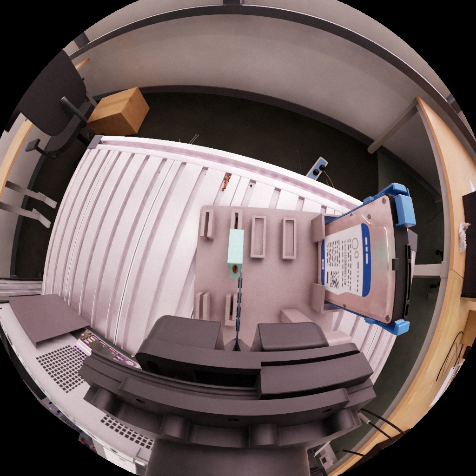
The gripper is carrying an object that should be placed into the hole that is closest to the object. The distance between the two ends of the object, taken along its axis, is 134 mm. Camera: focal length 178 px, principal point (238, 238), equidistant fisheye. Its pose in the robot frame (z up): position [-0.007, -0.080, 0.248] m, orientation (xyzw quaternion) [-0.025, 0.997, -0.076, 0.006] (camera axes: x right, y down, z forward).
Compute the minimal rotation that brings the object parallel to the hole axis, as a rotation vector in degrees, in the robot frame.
[8, 0, 0]
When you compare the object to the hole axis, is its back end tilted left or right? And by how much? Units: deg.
0 deg
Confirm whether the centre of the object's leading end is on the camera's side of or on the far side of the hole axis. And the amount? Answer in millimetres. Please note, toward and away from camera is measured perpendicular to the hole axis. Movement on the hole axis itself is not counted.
Unclear from this view: somewhere between 2.0 mm to the camera's side and 16.0 mm to the far side. I'd look again from closer, or from another side.
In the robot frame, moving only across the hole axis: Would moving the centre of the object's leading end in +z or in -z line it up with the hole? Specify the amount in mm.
Can't tell exactly from this view: probably between 5.0 mm -z and 13.0 mm +z. A closer look or another angle would help.
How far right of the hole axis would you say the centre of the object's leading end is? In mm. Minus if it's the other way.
5.3
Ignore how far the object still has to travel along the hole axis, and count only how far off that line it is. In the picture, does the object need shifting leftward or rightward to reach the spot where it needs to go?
It needs shifting leftward.
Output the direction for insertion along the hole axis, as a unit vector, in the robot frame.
[0.00, -0.97, -0.25]
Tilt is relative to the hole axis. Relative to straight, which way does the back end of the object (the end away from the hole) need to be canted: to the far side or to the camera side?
Camera side
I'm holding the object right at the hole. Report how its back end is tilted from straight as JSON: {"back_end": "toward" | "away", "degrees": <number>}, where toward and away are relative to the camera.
{"back_end": "away", "degrees": 8}
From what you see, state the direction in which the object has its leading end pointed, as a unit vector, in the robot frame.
[0.00, -0.99, -0.11]
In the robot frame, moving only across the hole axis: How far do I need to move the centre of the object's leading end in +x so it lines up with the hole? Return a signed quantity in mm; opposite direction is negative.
5.3
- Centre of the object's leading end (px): (240, 273)
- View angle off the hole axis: 77 deg
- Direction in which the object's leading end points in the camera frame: [0.06, -0.97, 0.26]
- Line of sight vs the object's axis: 87 deg
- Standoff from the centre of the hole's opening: 3.2 mm
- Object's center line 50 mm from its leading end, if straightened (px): (237, 328)
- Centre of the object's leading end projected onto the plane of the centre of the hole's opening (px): (240, 270)
